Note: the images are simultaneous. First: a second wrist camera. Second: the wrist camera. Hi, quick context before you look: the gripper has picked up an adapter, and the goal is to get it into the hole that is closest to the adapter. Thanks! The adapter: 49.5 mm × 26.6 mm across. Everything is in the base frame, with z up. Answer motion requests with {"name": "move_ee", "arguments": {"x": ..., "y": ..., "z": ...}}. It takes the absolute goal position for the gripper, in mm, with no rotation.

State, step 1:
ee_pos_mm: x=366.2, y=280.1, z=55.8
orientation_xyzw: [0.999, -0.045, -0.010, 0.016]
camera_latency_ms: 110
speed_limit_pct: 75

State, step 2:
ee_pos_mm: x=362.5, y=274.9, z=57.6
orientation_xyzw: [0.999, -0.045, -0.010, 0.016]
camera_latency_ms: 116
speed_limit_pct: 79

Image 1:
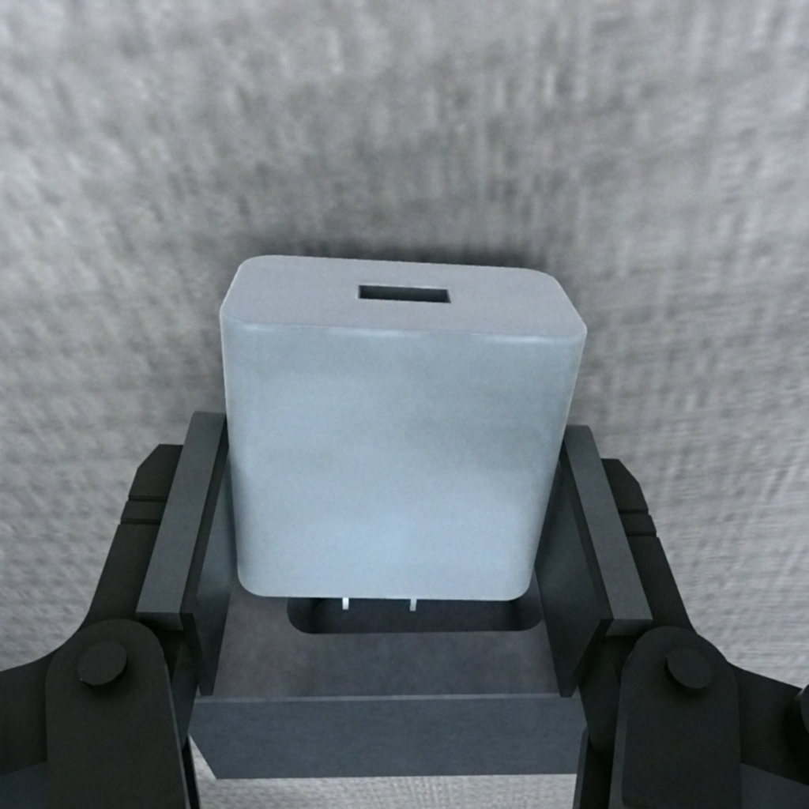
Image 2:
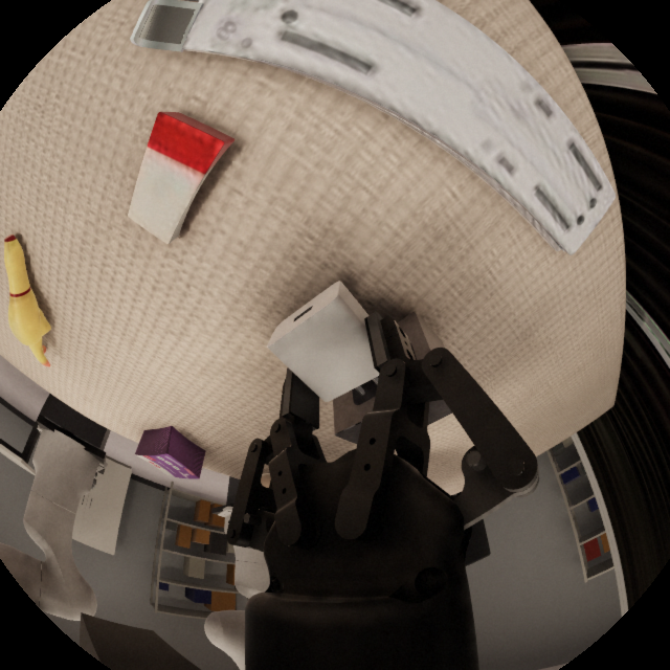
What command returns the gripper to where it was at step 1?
{"name": "move_ee", "arguments": {"x": 366.2, "y": 280.1, "z": 55.8}}
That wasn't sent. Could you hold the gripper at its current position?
{"name": "move_ee", "arguments": {"x": 362.5, "y": 274.9, "z": 57.6}}
